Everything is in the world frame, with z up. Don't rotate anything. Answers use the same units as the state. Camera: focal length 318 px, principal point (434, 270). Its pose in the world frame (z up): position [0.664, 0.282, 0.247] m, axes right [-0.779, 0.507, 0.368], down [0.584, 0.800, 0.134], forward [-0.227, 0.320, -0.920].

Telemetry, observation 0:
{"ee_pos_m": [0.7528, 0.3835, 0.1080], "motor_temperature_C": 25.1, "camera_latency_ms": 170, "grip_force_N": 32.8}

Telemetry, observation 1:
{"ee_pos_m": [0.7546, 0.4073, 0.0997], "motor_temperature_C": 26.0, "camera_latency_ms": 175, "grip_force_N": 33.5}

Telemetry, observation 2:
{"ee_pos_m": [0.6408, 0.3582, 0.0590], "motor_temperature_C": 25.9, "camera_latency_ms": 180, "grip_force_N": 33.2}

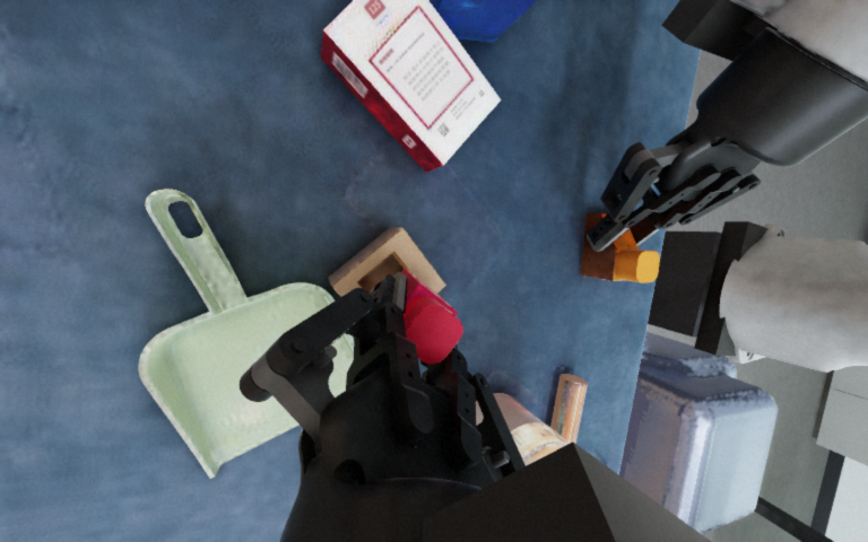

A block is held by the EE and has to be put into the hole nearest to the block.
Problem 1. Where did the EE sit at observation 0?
[0.7528, 0.3835, 0.1080]

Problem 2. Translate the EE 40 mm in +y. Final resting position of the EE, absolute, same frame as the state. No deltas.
[0.6408, 0.3982, 0.0590]
